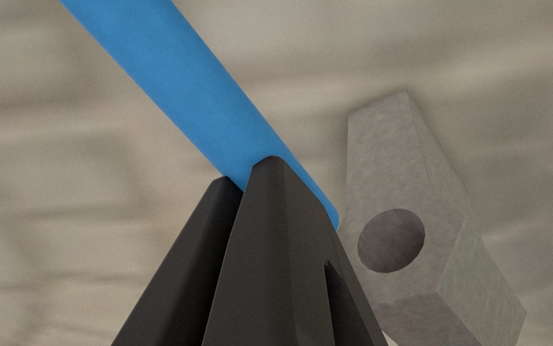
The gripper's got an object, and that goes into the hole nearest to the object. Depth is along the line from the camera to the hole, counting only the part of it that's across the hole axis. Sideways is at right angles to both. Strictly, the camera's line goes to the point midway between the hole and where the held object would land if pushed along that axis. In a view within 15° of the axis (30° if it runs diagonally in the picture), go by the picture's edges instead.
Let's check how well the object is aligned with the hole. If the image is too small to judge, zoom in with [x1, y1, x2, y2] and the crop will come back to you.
[70, 6, 410, 346]
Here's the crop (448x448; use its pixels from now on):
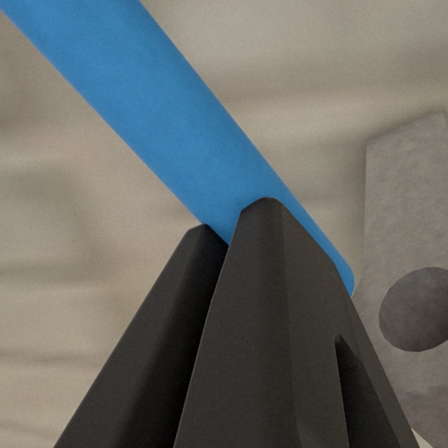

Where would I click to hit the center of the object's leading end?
(321,293)

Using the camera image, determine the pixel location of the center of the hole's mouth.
(422,308)

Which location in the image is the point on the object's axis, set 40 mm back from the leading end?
(126,68)

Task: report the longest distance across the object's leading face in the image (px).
78 px

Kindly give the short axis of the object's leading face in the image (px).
61 px

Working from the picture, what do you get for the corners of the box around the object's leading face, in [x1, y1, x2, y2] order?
[285, 259, 357, 329]

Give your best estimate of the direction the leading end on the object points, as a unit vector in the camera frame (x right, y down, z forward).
[0.46, 0.54, 0.71]

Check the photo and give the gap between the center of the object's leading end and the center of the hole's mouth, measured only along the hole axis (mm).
21 mm

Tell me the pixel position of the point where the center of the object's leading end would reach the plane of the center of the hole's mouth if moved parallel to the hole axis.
(394,366)

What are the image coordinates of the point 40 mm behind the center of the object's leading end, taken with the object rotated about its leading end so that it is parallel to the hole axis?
(97,71)

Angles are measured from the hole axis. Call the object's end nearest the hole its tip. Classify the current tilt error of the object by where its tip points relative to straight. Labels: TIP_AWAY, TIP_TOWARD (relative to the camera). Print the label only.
TIP_AWAY

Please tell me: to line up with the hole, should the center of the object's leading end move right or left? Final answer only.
Right

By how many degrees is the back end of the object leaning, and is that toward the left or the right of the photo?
3°, toward the right.

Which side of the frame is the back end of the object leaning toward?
Right

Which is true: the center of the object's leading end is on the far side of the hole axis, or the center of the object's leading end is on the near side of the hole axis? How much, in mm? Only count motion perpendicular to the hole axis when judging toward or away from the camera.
Near side, 4 mm

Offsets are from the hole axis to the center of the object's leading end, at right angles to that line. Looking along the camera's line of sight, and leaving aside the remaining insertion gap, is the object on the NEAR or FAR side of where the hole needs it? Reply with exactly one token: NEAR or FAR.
NEAR

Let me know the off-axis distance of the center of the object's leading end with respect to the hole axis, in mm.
9 mm
